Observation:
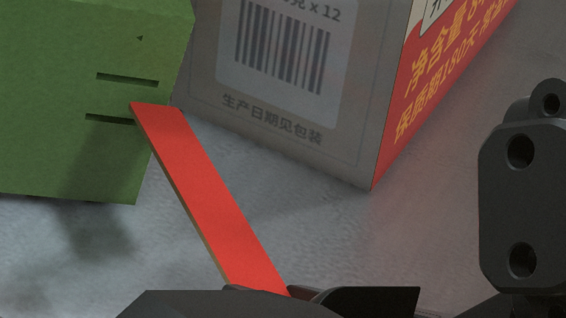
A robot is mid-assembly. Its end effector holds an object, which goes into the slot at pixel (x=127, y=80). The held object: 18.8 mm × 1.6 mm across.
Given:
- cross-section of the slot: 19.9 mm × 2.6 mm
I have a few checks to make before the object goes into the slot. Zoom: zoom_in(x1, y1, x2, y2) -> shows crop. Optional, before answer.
zoom_in(40, 0, 300, 260)
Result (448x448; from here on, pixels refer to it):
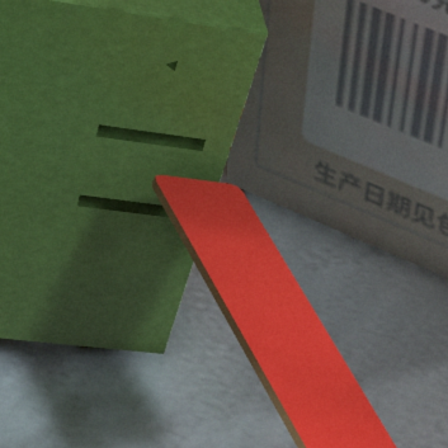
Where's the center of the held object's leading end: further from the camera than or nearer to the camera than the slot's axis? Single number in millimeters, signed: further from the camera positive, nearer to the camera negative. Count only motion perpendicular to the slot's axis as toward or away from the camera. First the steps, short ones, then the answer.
Leading end at (194, 182), slot at (151, 138)
Gap along the axis ≈ 7.7 mm
Pushed straight in, it lands at (188, 157)
Its miss has a component of 26.4 px further from the camera
Scale that way ≈ 4.39 px/mm
Offset = 26.4 / 4.39 = 6.0 mm
=> 6.0
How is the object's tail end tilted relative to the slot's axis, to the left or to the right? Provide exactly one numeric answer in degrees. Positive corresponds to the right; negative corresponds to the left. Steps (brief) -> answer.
Leading end at (194, 182)
50 mm back along its center line: (306, 376)
If it were straight, that would be at (234, 368)
The difference has a component of 69.9 px to the right
At about 6.12 px/mm, that's 69.9 / 6.12 = 11.4 mm
Its tail end leans asin(11.4 / 50) = 13° that way, so its leading end points to the left
=> 13
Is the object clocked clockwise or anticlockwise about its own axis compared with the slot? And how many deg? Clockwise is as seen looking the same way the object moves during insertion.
clockwise, 11°
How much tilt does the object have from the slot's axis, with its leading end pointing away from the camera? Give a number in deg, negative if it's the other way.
-8
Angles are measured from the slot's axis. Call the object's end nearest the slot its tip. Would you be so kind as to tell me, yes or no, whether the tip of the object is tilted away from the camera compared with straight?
No
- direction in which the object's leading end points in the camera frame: [-0.44, -0.67, 0.60]
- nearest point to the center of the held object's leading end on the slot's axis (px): (156, 163)
